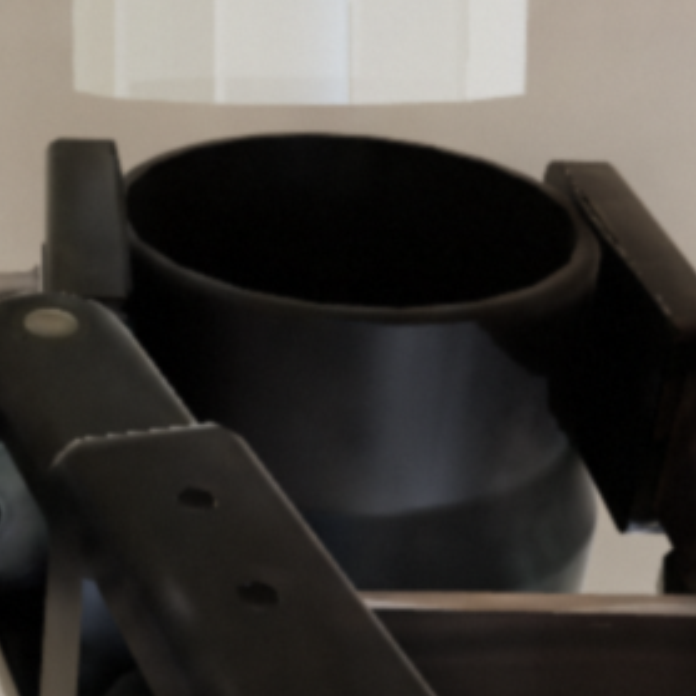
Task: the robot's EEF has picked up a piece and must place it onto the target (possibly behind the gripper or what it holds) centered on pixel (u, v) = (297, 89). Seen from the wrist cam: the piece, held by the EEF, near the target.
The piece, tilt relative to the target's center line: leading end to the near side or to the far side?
near side

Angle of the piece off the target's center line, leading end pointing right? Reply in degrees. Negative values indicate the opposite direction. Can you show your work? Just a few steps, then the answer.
Leading end at (347, 209)
30 mm back along its center line: (325, 480)
If it were straight, that would be at (340, 513)
The difference has a component of 15.3 px left
At about 10.07 px/mm, that's 15.3 / 10.07 = 1.5 mm
Its tail end leans asin(1.5 / 30) = 3° that way, so its leading end points right
Answer: +3

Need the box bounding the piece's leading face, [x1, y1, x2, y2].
[101, 128, 601, 318]

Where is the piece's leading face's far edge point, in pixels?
(348, 128)

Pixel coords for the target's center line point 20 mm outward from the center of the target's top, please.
(294, 300)

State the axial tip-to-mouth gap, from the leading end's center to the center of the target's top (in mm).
11.6

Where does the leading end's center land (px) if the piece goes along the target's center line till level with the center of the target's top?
(349, 87)
